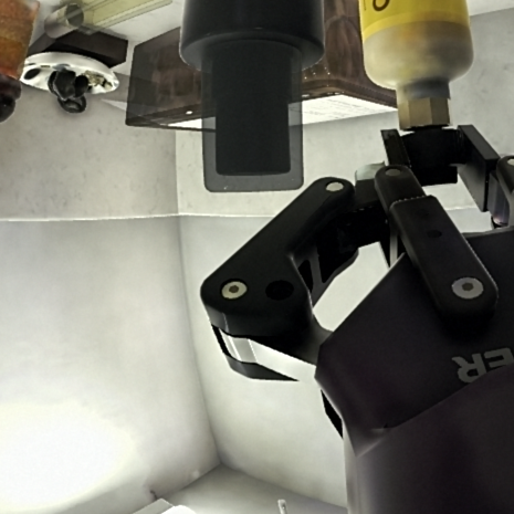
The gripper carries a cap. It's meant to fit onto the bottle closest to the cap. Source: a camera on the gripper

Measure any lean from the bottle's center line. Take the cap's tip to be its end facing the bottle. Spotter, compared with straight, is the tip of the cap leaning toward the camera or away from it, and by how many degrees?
Away from the camera, 5°
